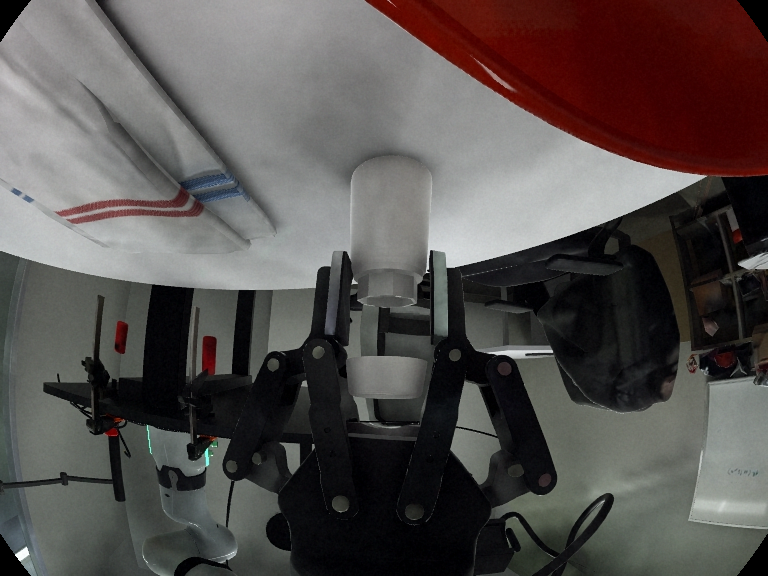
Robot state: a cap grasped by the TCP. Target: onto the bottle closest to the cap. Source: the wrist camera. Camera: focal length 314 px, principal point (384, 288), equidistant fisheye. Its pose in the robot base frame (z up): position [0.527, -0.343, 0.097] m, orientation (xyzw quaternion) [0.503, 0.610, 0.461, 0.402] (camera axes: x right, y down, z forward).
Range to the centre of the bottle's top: 14.6 cm
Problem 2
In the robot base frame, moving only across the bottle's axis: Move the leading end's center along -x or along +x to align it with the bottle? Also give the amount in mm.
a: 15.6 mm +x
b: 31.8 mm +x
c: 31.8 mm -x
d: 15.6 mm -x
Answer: a
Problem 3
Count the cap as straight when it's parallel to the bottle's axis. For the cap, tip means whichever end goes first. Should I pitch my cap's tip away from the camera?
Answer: No.
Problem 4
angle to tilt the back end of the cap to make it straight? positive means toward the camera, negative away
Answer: -7°
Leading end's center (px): (386, 362)
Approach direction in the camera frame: [0.03, -0.97, 0.25]
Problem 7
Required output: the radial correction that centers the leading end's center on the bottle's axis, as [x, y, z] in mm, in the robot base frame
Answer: [15.6, 2.5, 0.0]
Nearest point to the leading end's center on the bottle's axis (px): (385, 363)
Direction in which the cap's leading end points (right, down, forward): [0.03, -0.93, 0.37]
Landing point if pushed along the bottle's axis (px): (388, 294)
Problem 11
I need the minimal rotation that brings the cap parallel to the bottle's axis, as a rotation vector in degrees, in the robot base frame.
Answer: [-1, 7, 0]
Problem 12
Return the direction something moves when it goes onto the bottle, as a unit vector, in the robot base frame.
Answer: [0.00, 0.00, -1.00]
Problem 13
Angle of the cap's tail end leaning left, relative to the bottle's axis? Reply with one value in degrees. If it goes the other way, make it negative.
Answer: 0
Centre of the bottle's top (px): (387, 301)
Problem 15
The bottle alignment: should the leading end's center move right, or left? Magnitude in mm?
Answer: Left, 0.3 mm
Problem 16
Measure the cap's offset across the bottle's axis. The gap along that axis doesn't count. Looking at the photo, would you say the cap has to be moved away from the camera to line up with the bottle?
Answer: Yes
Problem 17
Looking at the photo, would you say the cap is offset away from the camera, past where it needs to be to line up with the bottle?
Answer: No
